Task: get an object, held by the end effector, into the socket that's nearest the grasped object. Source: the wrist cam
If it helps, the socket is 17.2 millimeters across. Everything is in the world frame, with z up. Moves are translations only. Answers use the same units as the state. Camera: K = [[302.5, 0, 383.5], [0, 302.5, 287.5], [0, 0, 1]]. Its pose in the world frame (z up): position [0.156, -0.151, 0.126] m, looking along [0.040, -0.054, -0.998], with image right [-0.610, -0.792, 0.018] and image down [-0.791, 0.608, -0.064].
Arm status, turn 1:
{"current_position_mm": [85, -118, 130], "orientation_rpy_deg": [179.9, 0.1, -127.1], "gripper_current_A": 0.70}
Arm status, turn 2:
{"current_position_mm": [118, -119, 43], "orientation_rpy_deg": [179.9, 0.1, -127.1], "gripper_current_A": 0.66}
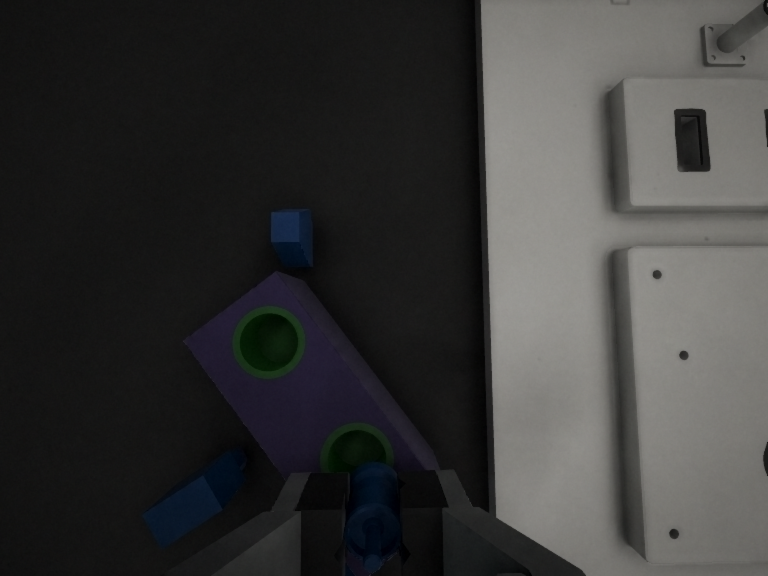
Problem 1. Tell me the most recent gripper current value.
0.66 A
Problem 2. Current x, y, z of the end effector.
[118, -119, 43]
